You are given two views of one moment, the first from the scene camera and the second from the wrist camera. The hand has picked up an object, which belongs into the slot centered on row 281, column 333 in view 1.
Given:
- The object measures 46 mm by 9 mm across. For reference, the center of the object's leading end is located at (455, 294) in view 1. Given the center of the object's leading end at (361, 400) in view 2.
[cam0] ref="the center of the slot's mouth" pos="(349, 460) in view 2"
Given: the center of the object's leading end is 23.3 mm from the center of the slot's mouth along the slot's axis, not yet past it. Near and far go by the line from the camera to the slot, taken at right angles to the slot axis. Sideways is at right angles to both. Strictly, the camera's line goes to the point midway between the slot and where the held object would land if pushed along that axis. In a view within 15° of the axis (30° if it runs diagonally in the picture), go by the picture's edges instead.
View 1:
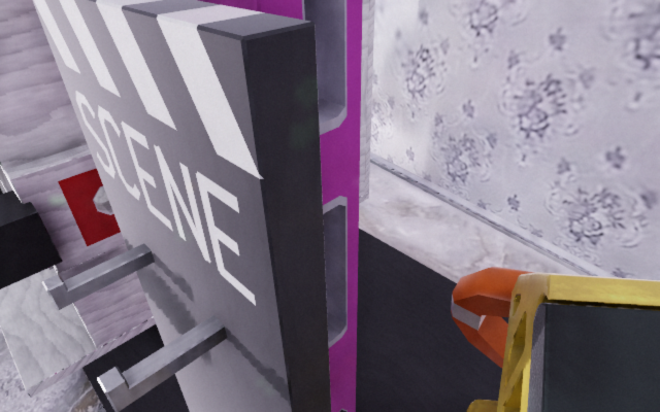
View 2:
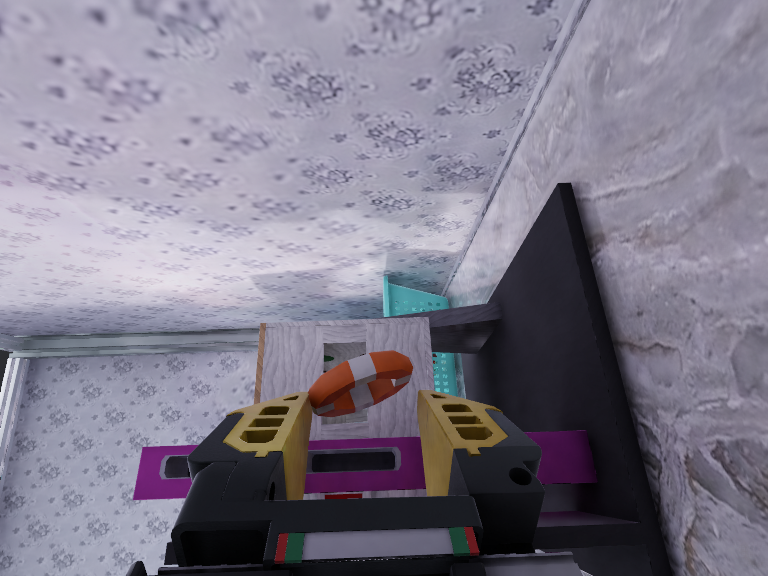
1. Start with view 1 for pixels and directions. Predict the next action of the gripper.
Tilt the object's back end 3.3° toward the bottom of the picture and 7.4° to the near side, pivoting on its leading end. Roll it 19.3° clockwise, as seen from its back end. Move the object 15 mm toward the bottom of the picture and 22 mm to the near side. Then guide it straight in.
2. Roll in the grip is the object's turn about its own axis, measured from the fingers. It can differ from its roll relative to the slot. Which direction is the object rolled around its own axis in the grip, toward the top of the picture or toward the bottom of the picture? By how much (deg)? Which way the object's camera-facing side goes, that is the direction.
down, 19.8°
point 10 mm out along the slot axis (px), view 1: (360, 300)
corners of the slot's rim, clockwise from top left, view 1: (315, 218), (345, 200), (346, 328), (322, 348)
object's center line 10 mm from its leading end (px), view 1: (490, 312)
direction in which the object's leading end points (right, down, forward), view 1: [-0.79, -0.38, 0.48]
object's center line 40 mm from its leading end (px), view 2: (361, 370)
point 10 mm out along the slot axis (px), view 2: (348, 459)
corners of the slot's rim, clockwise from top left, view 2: (303, 451), (395, 447), (396, 469), (302, 472)
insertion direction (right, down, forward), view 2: [0.01, 0.41, 0.91]
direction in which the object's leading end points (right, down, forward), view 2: [-0.05, 0.53, 0.85]
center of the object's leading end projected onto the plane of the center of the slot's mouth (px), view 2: (363, 408)
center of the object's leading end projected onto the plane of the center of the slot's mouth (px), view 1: (390, 257)
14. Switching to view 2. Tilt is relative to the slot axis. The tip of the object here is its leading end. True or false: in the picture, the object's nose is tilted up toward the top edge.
False
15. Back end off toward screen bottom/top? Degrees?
Toward screen top, 7.4°
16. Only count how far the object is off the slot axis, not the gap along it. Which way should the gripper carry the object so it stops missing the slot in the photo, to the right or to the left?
It should carry it to the left.
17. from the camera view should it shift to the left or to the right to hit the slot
to the left
